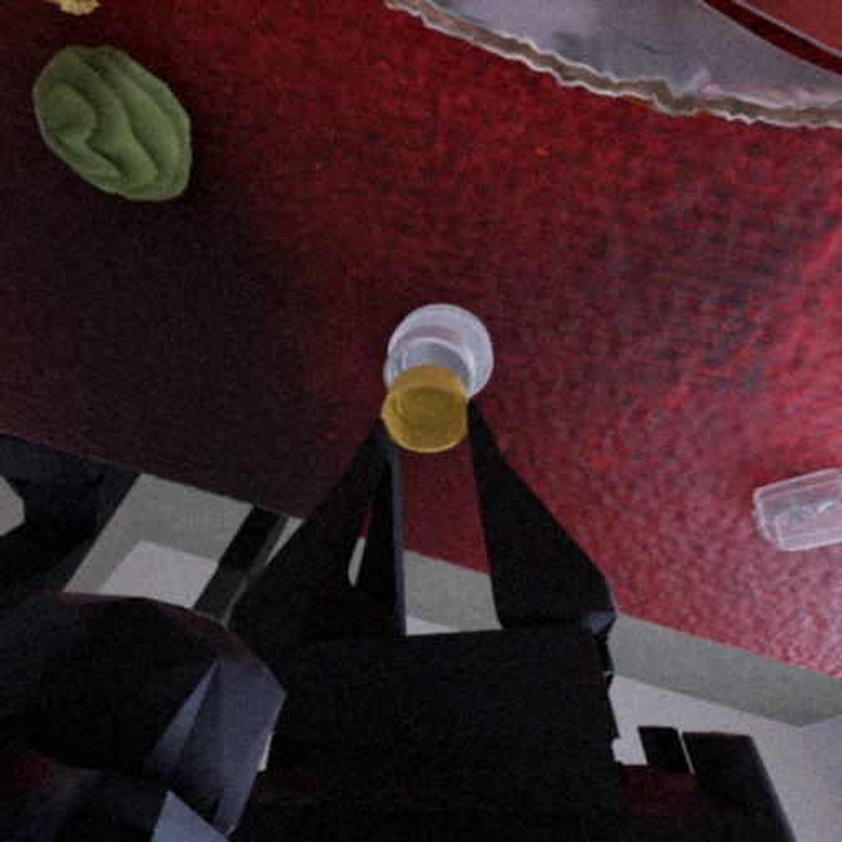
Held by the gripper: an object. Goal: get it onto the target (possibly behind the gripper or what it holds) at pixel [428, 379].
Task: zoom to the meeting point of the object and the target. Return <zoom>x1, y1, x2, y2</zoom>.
<zoom>330, 300, 500, 470</zoom>
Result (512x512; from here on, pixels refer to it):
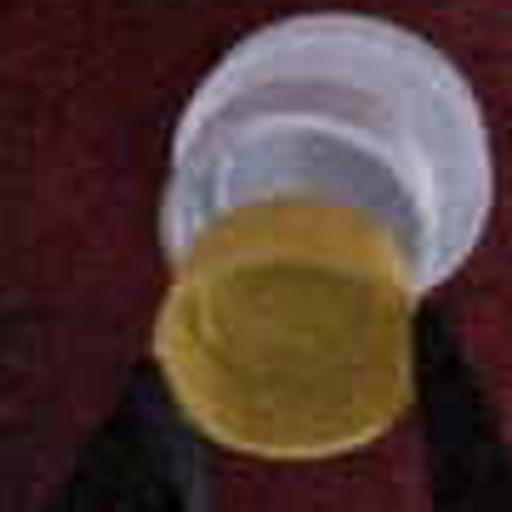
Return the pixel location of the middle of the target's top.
x=295, y=240
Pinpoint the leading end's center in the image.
x=292, y=294
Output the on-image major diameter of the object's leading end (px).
239
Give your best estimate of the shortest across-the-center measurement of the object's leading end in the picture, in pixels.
191
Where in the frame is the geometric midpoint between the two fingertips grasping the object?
x=297, y=361
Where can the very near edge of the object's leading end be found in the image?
x=318, y=194
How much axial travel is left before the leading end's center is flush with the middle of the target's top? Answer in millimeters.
4.8 mm
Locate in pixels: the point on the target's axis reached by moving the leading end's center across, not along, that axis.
x=290, y=261
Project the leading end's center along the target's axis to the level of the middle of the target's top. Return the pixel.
x=298, y=273
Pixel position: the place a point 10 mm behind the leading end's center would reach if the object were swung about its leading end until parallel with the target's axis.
x=281, y=342
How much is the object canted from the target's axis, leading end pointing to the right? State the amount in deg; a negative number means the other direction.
-6
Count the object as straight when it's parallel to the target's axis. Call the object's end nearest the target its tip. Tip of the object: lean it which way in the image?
Right
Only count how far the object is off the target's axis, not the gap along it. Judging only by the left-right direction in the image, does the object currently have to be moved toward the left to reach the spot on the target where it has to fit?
Yes
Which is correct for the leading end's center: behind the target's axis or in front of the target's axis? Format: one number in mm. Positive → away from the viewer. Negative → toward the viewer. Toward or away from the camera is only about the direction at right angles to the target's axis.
4.8
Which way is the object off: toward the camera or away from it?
Away from the camera, 4.8 mm.
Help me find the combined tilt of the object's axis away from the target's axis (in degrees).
6
